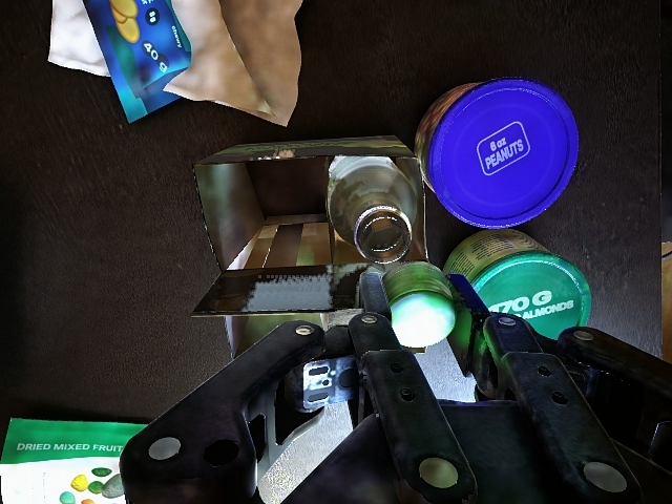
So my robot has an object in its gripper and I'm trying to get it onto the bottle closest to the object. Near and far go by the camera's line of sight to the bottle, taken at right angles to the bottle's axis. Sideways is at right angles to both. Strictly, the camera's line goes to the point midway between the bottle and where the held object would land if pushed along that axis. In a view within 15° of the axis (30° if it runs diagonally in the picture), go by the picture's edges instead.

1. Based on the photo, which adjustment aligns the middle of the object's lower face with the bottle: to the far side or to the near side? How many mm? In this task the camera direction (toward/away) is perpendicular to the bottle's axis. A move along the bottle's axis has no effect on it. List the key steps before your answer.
Leading end at (412, 289), bottle at (388, 248)
Gap along the axis ≈ 16.4 mm
Pushed straight on, it lands at (405, 272)
Its miss has a component of 28.4 px to the far side
Scale that way ≈ 2.3 px/mm
Offset = 28.4 / 2.3 = 12.3 mm
Answer: Near side, 12.3 mm
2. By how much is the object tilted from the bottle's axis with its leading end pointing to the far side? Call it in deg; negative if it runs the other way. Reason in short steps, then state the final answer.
If it were straight, the object would be seen about 27° from end-on
It's seen about 38° from end-on
Its tail end leans 38 - 27 = 11° to the far side, so its leading end points to the near side
Answer: -11
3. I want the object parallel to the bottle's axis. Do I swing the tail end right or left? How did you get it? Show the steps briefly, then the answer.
Leading end at (412, 289)
10 mm back along its center line: (416, 306)
If it were straight, that would be at (417, 301)
The difference has a component of 2.9 px left
At about 2.87 px/mm, that's 2.9 / 2.87 = 1.0 mm
Its tail end leans asin(1.0 / 10) = 6° that way, so its leading end points right
Answer: Right
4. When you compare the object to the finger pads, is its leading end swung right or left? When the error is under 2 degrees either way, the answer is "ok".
ok
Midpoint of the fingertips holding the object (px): (410, 296)
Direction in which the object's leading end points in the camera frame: [0.00, -0.53, 0.85]
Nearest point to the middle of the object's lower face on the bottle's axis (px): (393, 263)
